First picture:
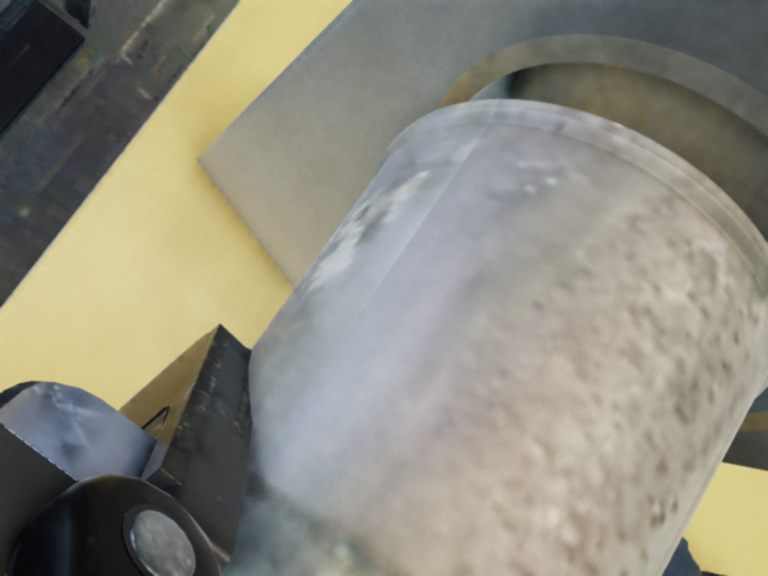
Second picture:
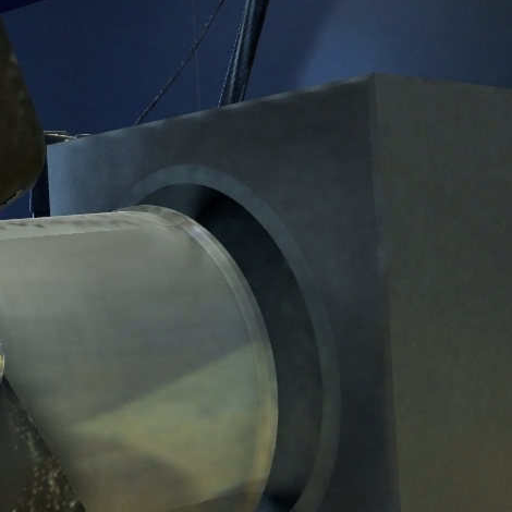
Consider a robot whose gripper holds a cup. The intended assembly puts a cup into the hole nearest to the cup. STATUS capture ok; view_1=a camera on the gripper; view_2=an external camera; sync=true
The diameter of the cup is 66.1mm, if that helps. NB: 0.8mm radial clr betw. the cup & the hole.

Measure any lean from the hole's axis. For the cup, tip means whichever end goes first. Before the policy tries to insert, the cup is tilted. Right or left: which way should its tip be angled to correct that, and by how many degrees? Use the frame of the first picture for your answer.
Right, 8 degrees

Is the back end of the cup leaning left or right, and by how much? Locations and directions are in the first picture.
Right, 8°

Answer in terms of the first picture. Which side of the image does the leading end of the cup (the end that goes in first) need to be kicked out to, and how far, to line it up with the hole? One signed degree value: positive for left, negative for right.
-8°

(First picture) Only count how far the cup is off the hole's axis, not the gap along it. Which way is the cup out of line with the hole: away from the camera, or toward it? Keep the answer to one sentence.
It is out of line away from the camera.

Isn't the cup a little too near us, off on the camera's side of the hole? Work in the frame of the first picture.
No

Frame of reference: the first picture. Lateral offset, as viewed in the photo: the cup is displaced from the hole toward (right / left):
Left
